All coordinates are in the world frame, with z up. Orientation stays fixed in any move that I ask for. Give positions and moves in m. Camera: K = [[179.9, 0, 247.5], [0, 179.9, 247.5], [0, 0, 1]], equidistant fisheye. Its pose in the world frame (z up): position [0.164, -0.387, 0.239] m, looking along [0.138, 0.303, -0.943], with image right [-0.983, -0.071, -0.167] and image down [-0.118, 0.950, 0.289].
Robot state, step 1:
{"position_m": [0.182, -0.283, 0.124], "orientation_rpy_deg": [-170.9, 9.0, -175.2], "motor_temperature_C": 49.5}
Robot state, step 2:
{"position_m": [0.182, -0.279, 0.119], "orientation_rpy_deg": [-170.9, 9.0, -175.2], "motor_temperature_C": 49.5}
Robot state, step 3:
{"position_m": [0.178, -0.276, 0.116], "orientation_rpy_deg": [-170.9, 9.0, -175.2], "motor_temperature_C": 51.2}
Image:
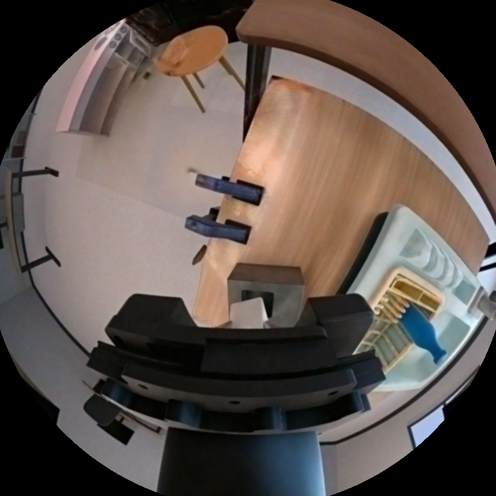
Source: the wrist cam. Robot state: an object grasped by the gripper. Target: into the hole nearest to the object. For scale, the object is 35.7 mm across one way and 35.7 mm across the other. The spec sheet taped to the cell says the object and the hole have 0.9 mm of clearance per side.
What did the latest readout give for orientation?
[-170.9, 9.0, -175.2]
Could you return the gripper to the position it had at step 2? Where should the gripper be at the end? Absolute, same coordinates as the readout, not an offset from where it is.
[0.182, -0.279, 0.119]
